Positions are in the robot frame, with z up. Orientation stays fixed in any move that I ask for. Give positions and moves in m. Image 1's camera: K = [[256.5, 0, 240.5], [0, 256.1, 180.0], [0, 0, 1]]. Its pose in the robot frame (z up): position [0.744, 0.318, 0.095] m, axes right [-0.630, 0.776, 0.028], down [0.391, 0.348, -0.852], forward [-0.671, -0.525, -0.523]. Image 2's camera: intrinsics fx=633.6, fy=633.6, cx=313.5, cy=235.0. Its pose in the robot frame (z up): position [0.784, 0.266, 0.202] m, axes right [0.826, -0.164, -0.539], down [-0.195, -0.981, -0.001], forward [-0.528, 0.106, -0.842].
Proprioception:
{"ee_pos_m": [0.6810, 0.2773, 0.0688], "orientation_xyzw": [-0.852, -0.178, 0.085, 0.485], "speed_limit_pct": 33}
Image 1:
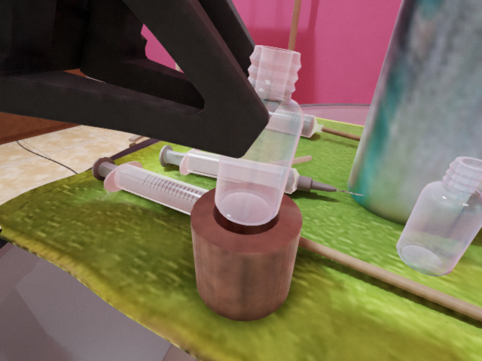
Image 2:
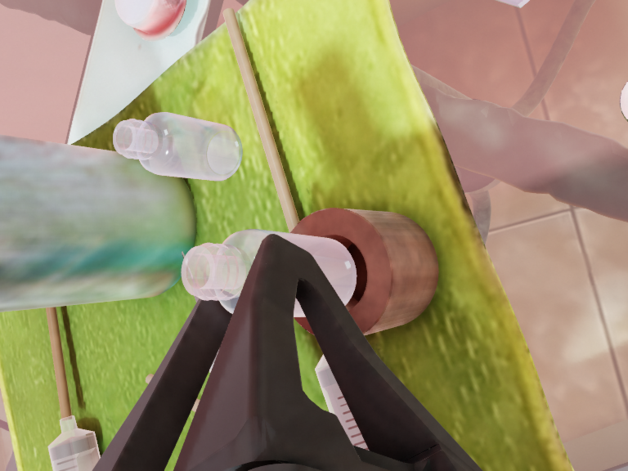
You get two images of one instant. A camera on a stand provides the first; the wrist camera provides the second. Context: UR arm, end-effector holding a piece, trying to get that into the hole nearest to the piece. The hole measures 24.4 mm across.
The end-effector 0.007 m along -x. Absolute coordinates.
[0.6740, 0.2773, 0.0688]
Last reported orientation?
[-0.852, -0.178, 0.085, 0.485]
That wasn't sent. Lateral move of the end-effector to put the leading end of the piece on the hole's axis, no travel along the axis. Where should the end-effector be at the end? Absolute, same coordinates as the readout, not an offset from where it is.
[0.6815, 0.2779, 0.0688]
